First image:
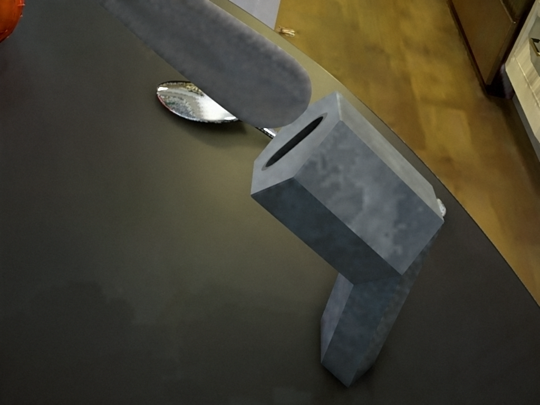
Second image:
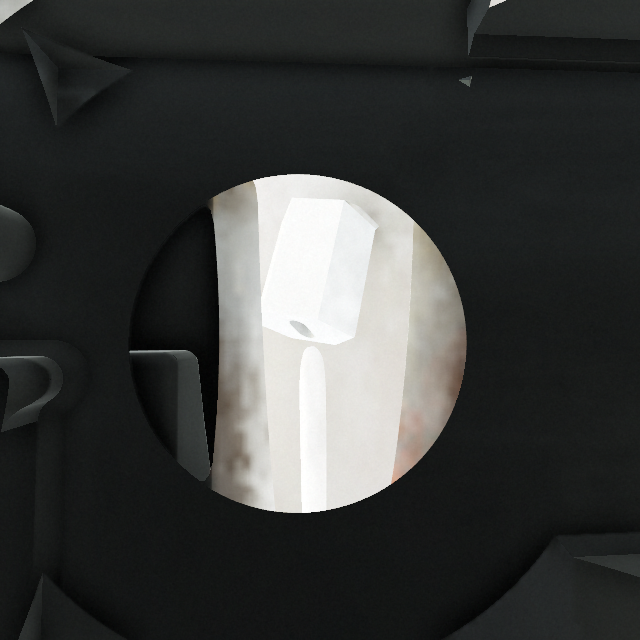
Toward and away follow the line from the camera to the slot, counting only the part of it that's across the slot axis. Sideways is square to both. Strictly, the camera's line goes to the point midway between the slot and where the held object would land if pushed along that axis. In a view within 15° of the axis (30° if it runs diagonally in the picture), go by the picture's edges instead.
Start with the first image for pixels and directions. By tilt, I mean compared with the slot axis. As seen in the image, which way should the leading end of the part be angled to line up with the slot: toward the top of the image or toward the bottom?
bottom

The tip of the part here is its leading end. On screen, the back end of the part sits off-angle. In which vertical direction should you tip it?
Up

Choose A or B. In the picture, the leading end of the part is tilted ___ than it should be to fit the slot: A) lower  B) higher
B

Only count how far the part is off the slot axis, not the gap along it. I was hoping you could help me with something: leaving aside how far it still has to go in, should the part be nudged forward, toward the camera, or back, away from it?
back

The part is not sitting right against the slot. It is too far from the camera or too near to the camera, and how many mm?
Too near to the camera, by 10.7 mm.

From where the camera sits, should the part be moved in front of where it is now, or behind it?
behind

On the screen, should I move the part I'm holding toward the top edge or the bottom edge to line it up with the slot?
bottom

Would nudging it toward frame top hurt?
Yes

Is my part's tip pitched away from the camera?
Yes.
